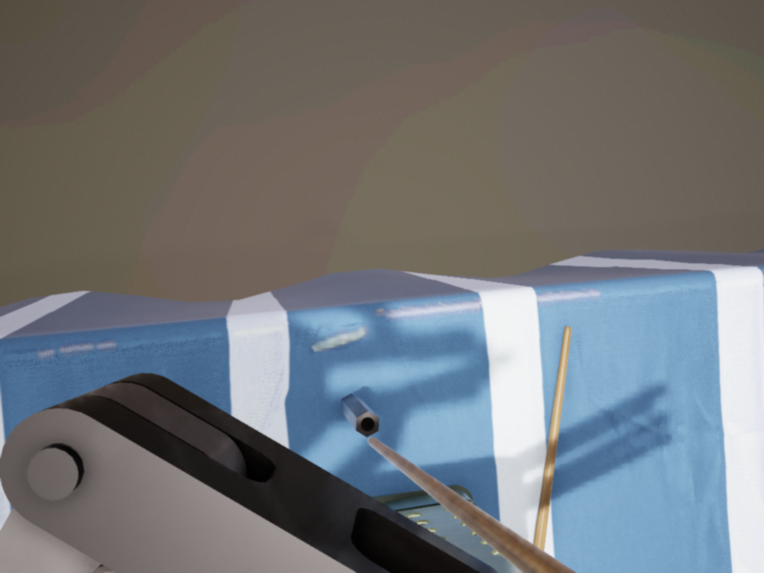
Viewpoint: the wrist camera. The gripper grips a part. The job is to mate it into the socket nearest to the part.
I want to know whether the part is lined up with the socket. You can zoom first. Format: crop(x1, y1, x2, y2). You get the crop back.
crop(330, 370, 430, 470)
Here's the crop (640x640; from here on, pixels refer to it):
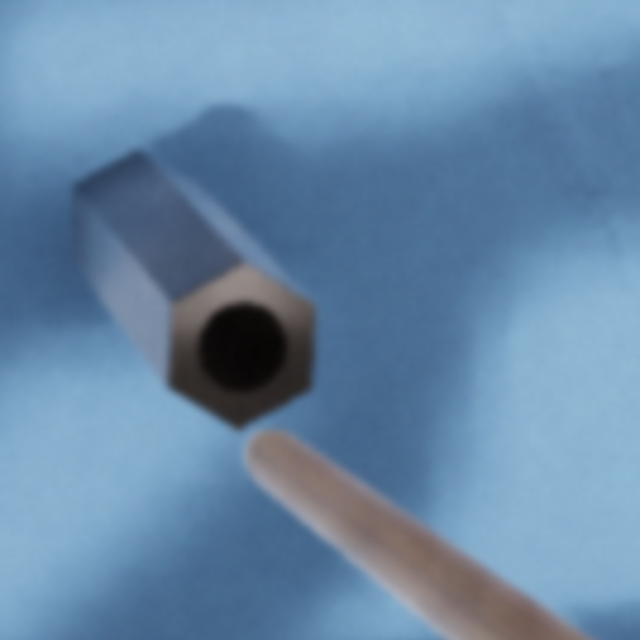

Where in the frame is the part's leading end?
[263, 450]

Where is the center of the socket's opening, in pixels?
[242, 346]

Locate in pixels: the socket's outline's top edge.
[242, 301]

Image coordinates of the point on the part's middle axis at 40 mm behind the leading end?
[443, 585]

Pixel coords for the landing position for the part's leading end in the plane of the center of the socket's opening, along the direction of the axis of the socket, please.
[232, 411]

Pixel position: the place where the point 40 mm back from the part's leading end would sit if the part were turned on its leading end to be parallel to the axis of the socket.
[375, 592]

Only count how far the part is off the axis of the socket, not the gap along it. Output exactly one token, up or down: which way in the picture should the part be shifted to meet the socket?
up

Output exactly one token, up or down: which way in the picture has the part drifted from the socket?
down

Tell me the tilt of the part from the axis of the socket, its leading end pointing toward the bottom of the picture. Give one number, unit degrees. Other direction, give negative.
0
